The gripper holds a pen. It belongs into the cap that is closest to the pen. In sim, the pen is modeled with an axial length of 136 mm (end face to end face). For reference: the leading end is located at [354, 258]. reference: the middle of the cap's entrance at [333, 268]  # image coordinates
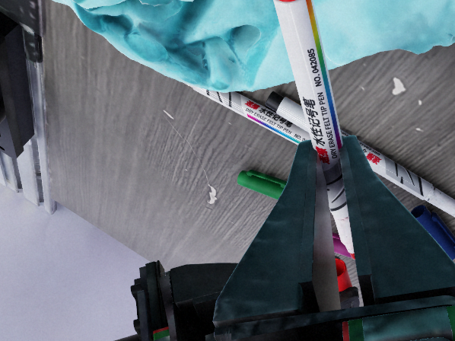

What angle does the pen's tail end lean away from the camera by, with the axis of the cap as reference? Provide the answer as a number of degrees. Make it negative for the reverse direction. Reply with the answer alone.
0
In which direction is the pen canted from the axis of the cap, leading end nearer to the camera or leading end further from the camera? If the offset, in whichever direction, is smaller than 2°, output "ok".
ok
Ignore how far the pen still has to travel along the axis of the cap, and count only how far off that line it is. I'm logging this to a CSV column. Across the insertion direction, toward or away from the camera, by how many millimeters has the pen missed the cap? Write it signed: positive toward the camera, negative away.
-1.2
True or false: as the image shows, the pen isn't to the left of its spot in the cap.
True
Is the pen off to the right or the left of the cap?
It's off to the right.
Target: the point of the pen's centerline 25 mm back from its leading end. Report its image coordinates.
[346, 224]
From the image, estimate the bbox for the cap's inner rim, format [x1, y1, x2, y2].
[323, 259, 344, 277]
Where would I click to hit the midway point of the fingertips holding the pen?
[335, 171]
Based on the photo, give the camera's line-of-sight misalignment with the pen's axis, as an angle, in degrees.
34°
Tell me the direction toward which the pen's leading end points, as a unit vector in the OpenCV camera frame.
[0.16, 0.59, 0.79]
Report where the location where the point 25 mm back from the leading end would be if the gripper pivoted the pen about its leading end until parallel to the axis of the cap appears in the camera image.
[346, 224]
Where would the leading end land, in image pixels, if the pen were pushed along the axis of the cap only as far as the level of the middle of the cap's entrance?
[355, 260]
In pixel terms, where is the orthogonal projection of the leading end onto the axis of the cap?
[333, 266]
